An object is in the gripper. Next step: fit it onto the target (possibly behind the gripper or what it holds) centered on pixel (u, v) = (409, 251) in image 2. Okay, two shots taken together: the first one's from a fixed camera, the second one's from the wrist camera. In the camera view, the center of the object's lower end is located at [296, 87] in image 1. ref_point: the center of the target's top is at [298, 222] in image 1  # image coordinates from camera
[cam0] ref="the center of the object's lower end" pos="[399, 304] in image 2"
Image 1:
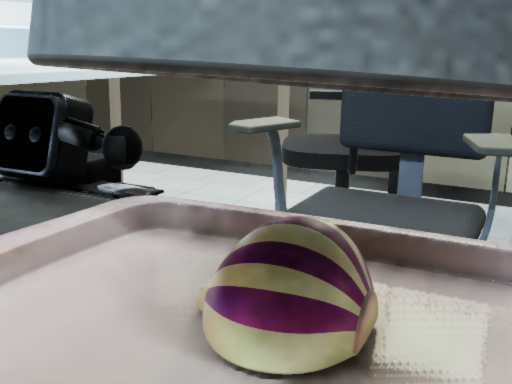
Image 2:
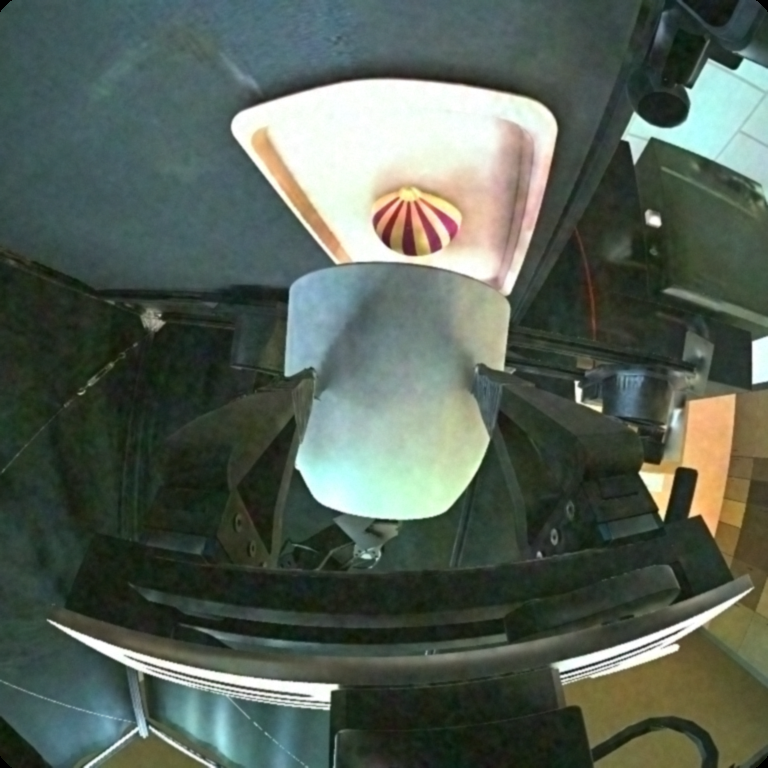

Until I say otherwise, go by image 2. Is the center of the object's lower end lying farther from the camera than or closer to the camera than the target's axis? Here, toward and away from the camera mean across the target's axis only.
Closer
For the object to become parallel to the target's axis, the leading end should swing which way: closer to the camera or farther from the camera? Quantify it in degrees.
0°
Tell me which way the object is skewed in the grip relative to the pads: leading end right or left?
Right
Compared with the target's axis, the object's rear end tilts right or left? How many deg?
Right, 5°
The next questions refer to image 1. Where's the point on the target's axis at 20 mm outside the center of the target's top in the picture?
[301, 147]
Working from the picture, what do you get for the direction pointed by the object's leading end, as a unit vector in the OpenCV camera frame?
[-0.07, 0.98, 0.17]
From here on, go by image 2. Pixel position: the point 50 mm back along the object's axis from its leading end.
[392, 391]
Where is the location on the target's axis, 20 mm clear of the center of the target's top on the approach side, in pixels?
[404, 281]
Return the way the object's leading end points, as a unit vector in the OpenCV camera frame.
[0.09, -0.99, 0.09]
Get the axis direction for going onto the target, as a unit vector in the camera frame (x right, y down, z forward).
[0.18, -0.98, 0.08]
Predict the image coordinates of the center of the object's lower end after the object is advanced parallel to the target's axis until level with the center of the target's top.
[409, 250]
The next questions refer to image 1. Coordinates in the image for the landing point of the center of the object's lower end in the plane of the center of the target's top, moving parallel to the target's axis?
[291, 221]
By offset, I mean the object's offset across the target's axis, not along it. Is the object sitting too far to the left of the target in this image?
Yes
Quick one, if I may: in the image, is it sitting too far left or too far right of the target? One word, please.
left
